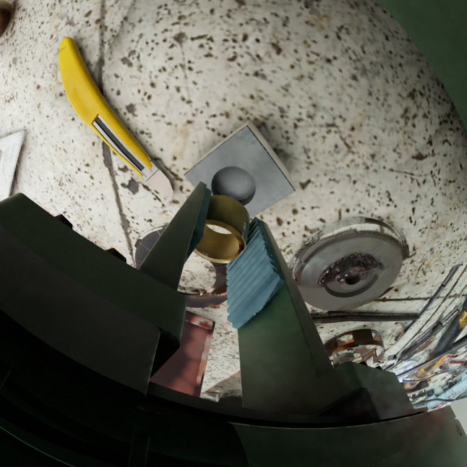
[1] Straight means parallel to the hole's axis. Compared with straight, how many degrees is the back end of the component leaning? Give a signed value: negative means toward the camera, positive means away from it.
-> +10°

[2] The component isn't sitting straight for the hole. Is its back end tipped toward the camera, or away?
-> Away

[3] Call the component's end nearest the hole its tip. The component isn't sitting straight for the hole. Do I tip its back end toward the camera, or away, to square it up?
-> Toward
